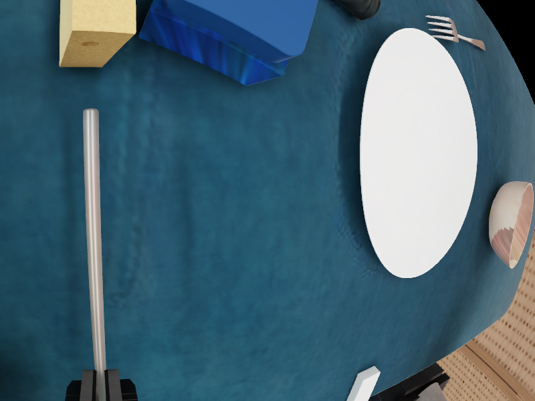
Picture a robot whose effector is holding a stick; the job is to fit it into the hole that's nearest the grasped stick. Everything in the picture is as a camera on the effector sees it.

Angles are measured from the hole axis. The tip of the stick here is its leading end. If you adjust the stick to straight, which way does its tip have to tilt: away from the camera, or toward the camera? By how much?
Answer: Toward the camera, 7 degrees
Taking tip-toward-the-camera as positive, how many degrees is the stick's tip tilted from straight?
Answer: -7 degrees
